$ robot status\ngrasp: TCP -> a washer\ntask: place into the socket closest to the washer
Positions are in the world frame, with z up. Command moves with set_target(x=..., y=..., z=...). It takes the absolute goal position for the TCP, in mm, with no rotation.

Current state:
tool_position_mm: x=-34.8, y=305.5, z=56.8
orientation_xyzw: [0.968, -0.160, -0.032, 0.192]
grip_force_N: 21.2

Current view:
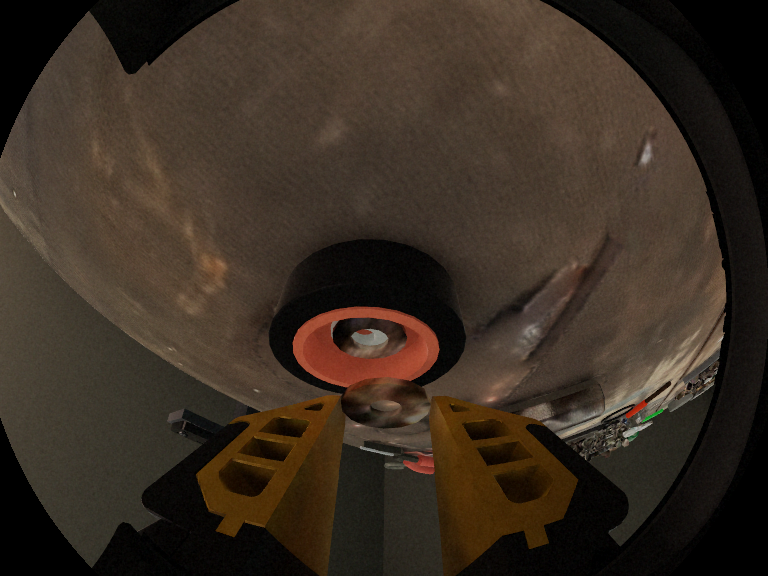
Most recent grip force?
21.2 N
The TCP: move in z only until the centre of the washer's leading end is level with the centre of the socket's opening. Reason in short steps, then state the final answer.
Now at x=-34.8, y=305.5, z=56.8
Move by x=0.0, y=0.0, z=-14.1
x: -34.8 + 0.0 = -34.8
y: 305.5 + 0.0 = 305.5
z: 56.8 - 14.1 = 42.7
Final answer: set_target(x=-34.8, y=305.5, z=42.7)
